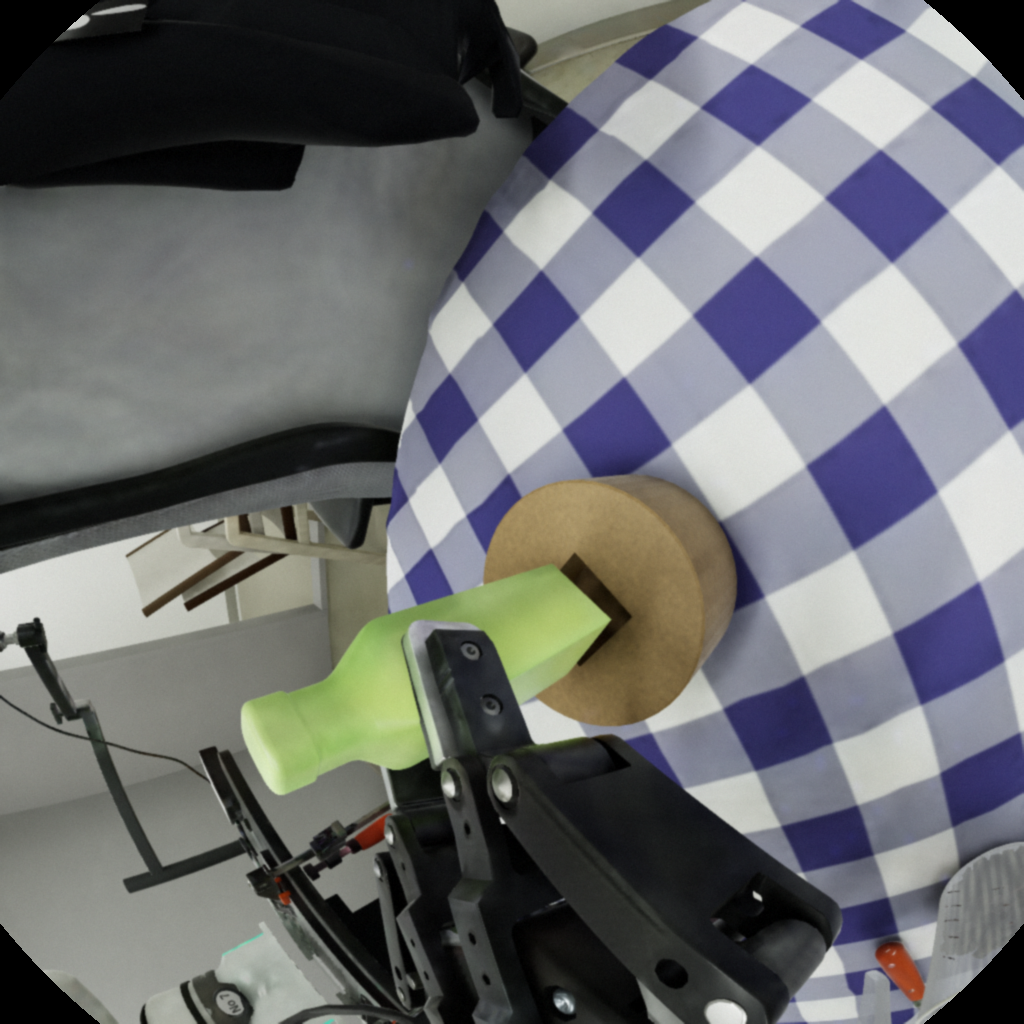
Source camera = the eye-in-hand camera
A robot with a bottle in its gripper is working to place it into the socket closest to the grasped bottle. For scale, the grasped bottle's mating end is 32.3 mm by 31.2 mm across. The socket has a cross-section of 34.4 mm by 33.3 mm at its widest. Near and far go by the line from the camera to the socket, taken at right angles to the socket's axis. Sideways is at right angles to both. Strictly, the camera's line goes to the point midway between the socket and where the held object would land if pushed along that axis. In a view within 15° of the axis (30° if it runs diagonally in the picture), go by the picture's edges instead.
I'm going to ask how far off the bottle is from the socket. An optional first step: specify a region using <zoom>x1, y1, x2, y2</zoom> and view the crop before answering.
<zoom>280, 410, 710, 840</zoom>
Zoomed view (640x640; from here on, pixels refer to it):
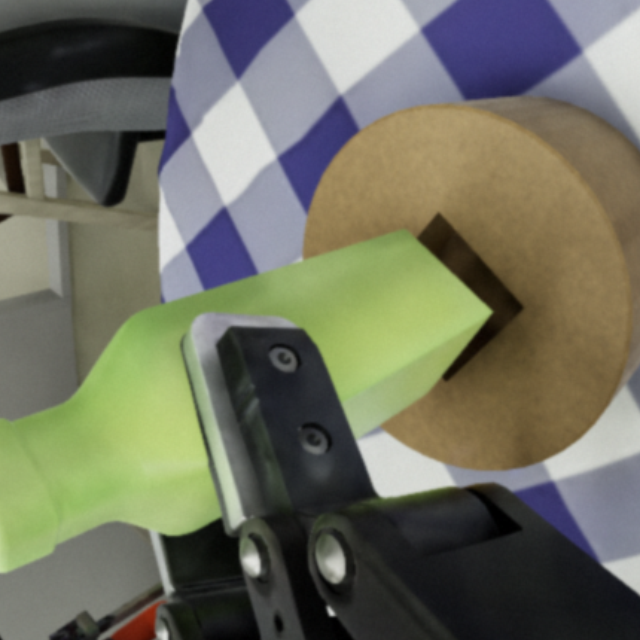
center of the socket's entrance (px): (443, 300)
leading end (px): (422, 310)
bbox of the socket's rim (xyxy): [371, 211, 525, 382]
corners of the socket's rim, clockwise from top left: (438, 211), (525, 308), (446, 382), (371, 292)
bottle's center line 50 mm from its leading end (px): (286, 379)
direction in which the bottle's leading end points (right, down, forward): [0.64, -0.11, 0.76]
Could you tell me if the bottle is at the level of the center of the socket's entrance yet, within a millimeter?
no
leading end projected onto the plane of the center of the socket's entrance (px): (436, 303)
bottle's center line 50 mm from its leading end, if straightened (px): (284, 379)
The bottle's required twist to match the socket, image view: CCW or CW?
CW
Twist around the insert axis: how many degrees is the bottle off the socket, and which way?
6.0°, counterclockwise
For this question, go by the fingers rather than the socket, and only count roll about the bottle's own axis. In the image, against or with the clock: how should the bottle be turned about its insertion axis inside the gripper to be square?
with the clock
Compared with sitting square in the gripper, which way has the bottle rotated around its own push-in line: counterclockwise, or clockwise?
It has rotated counterclockwise, by 3.3 degrees.
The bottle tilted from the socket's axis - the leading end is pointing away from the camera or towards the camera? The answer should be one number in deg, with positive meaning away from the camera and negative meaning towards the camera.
+0.5
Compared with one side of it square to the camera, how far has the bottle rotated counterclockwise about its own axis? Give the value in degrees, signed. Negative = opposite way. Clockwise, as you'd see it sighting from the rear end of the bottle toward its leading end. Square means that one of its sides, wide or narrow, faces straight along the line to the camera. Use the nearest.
+21.2
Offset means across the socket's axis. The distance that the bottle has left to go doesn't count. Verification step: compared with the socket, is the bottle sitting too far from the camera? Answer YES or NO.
YES
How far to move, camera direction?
2.5 mm toward the camera.
